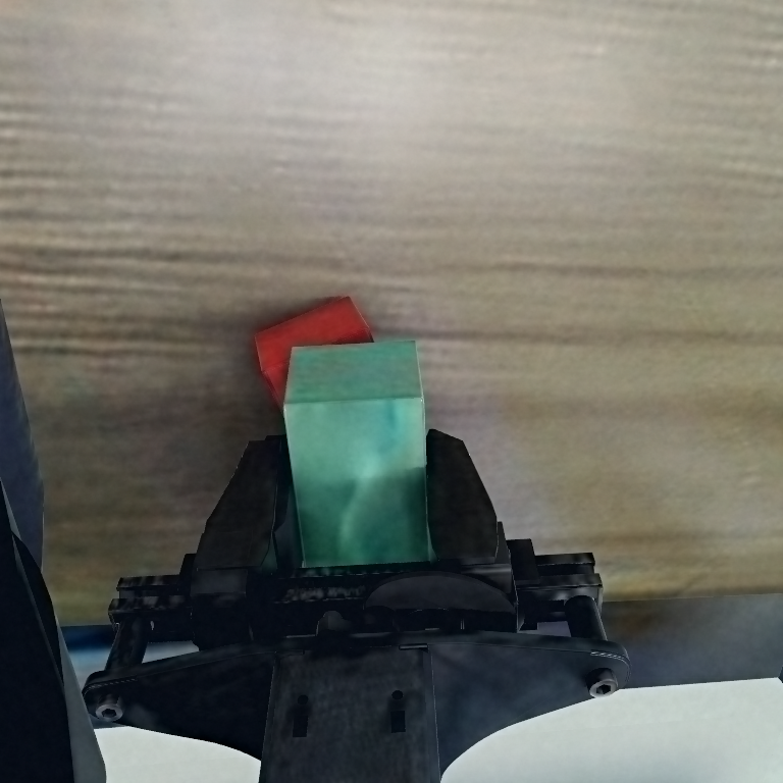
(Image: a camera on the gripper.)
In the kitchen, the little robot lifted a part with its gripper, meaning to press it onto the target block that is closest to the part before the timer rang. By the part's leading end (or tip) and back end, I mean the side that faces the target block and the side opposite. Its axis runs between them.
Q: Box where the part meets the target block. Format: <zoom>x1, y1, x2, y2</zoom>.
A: <zoom>170, 250, 570, 650</zoom>
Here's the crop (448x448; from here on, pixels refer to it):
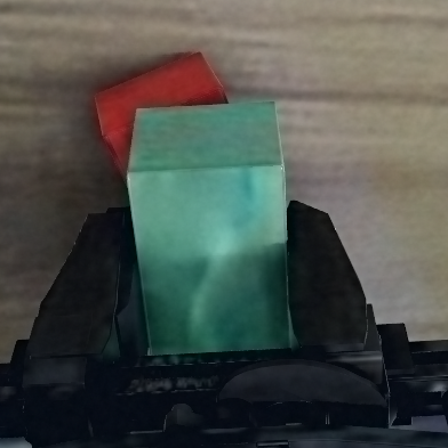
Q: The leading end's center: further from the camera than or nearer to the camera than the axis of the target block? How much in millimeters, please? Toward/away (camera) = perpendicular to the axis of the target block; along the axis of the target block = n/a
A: Nearer, 2.7 mm
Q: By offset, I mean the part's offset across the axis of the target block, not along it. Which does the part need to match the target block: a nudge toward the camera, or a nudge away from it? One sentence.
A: It needs a nudge away from the camera.
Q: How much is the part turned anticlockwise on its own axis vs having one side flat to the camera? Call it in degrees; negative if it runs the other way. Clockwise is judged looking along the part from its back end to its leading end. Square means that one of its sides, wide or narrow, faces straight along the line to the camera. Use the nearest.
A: 4
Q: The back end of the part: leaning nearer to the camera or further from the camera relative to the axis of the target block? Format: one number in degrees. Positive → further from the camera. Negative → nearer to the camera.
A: 2
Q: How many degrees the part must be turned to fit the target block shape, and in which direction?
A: 17° counterclockwise
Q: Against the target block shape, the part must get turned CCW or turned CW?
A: CCW
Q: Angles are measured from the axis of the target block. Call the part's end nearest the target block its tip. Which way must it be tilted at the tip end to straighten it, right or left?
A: left
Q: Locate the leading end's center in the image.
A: (215, 220)
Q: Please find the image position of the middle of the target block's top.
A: (209, 217)
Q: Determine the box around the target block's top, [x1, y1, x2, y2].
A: [101, 84, 305, 336]
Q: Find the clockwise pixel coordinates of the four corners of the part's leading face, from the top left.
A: (135, 108), (275, 99), (284, 318), (162, 326)
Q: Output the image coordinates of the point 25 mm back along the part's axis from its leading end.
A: (215, 284)
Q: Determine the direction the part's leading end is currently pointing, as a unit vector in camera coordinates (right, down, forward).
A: [-0.03, -0.48, 0.88]
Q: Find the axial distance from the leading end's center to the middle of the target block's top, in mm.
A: 7.7 mm
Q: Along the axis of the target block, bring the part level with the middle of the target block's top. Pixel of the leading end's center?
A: (209, 206)
